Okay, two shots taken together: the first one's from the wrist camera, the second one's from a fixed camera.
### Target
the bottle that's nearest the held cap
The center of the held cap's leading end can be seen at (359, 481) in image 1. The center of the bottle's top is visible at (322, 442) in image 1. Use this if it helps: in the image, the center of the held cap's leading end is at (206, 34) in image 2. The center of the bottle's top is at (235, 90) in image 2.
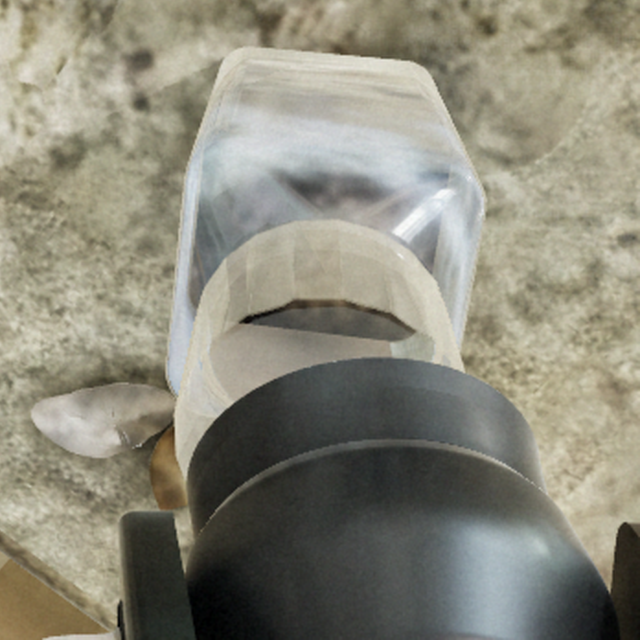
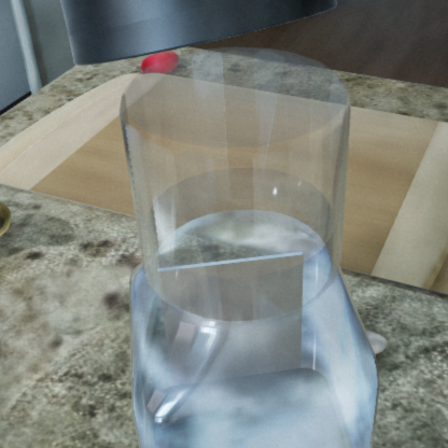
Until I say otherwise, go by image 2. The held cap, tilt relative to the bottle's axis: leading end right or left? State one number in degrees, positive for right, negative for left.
+10

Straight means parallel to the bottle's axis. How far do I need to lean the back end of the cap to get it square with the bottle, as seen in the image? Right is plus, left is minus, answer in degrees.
10°

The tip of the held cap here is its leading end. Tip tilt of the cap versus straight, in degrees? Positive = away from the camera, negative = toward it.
-18°

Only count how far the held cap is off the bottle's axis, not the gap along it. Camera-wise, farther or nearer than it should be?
Nearer
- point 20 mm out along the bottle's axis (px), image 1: (323, 510)
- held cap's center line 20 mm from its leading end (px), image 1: (381, 602)
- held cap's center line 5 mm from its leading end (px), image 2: (199, 6)
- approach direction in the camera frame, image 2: [0.00, 0.80, 0.60]
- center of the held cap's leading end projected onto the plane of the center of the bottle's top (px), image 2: (210, 94)
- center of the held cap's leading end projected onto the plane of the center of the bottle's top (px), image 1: (356, 443)

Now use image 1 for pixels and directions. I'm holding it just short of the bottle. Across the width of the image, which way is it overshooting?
To the right.

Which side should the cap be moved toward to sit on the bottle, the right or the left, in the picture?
left
